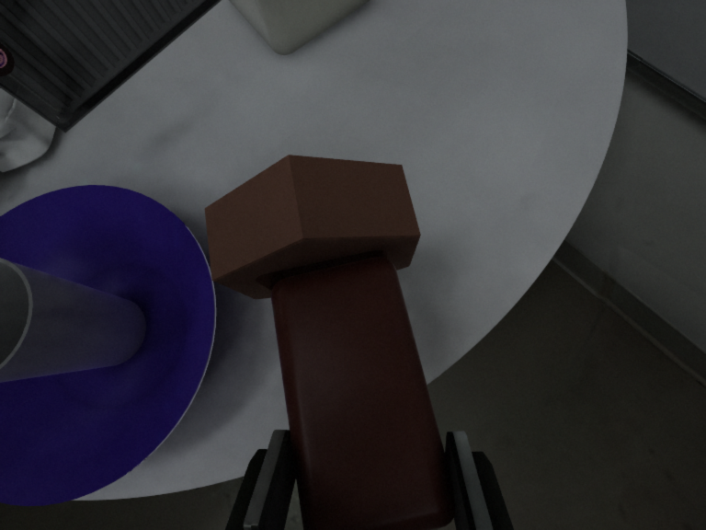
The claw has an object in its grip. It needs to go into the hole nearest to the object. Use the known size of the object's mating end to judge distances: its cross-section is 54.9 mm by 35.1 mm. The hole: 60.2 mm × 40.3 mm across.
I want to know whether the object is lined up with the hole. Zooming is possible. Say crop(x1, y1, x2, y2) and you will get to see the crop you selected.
crop(80, 120, 490, 530)
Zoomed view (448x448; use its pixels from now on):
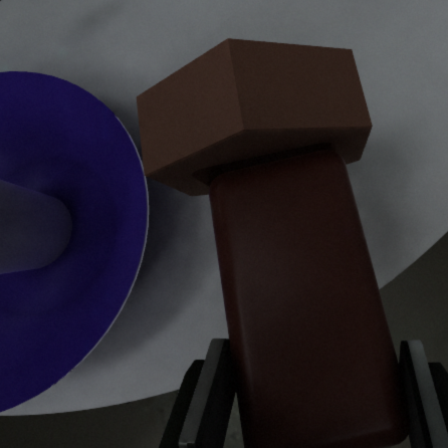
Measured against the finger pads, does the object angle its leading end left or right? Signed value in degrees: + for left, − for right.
13
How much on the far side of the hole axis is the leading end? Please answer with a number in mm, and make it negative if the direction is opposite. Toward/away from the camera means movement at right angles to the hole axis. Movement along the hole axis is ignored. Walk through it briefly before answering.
Leading end at (277, 168), hole at (267, 167)
Gap along the axis ≈ 3.0 mm
Pushed straight in, it lands at (276, 162)
Its miss has a component of 3.5 px to the near side
Scale that way ≈ 0.58 px/mm
Offset = 3.5 / 0.58 = 6.0 mm
Final answer: -6.0
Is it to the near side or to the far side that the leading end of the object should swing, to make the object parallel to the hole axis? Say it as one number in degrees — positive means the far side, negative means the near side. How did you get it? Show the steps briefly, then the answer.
If it were straight, the object would be seen about 76° from end-on
It's seen about 73° from end-on
Its rear end leans 76 - 73 = 3° to the near side, so its leading end points to the far side
Final answer: -3
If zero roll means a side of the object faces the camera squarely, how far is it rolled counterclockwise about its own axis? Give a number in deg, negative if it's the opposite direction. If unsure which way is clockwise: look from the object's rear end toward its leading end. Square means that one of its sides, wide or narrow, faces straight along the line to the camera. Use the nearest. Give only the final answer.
5
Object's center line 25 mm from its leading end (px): (289, 227)
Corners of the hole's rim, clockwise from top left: (184, 172), (336, 139), (334, 163), (213, 189)
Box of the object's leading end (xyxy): [212, 145, 333, 188]
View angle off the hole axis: 76°
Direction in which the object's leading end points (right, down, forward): [-0.20, -0.93, 0.31]
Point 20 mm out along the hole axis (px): (276, 212)
